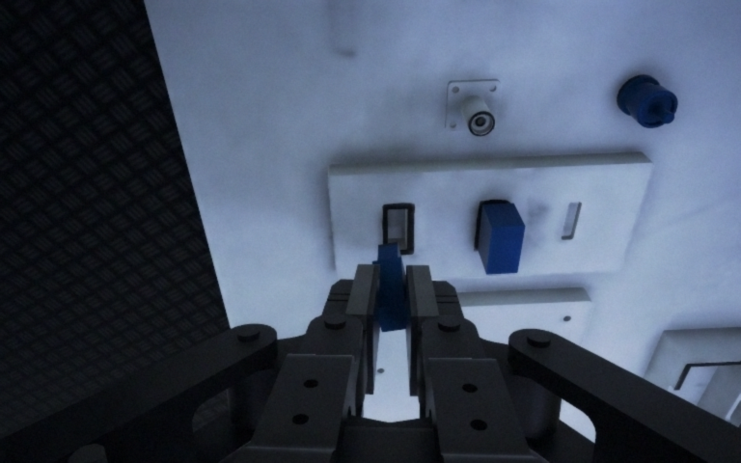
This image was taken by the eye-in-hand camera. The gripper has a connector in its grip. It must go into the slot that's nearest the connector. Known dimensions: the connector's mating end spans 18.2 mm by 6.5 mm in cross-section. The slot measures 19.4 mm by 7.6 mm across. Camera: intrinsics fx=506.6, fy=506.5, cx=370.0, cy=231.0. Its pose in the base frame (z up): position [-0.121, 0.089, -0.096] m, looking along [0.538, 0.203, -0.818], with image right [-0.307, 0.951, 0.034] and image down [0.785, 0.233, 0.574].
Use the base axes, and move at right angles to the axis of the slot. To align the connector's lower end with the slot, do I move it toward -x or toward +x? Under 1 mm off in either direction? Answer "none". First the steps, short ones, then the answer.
Move to the right ≈ 3.0 mm, along [-0.43, 0.90, 0.00]
Move further from the camera ≈ 3.3 mm, along [0.90, 0.43, 0.00]
x: 3.0 × -0.43 + 3.3 × 0.9 = 1.7 mm
=> +x
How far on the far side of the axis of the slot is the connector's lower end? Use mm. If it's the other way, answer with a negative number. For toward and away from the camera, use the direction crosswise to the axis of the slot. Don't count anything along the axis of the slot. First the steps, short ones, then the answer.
Leading end at (393, 265), slot at (397, 230)
Gap along the axis ≈ 24.1 mm
Pushed straight in, it lands at (388, 224)
Its miss has a component of 7.2 px nearer to the camera
Scale that way ≈ 2.18 px/mm
Offset = 7.2 / 2.18 = 3.3 mm
=> -3.3
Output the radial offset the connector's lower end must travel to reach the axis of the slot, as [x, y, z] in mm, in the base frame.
[1.7, 4.1, 0.0]
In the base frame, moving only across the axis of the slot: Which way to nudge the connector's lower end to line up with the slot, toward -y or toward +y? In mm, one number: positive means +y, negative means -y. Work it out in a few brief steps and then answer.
Move to the right ≈ 3.0 mm, along [-0.43, 0.90, 0.00]
Move further from the camera ≈ 3.3 mm, along [0.90, 0.43, 0.00]
y: 3.0 × 0.9 + 3.3 × 0.43 = 4.1 mm
=> 4.1
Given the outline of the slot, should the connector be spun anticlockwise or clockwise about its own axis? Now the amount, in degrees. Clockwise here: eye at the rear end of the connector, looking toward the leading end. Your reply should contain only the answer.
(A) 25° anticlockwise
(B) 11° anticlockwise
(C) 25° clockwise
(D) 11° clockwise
D
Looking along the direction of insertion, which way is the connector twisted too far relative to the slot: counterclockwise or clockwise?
counterclockwise
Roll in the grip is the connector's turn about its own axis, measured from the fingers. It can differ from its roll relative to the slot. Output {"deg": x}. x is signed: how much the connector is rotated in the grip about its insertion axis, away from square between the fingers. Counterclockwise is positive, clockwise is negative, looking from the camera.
{"deg": 12}
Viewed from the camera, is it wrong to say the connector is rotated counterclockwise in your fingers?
No
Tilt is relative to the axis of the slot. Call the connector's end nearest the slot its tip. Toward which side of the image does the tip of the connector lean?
Right
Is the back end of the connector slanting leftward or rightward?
It slants leftward.
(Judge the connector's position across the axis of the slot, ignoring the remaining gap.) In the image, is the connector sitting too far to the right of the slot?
No
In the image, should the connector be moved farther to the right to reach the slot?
Yes
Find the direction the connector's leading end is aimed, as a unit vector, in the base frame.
[0.00, 0.08, -1.00]
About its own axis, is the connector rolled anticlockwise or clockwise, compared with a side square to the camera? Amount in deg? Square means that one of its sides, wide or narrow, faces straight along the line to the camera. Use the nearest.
anticlockwise, 12°
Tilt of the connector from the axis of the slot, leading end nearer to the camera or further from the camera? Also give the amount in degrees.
further, 2°
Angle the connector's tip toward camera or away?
toward
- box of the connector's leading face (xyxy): [378, 241, 408, 286]
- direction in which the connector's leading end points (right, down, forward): [0.04, -0.56, 0.83]
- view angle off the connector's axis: 38°
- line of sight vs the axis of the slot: 35°
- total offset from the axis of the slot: 4.4 mm
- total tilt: 5°
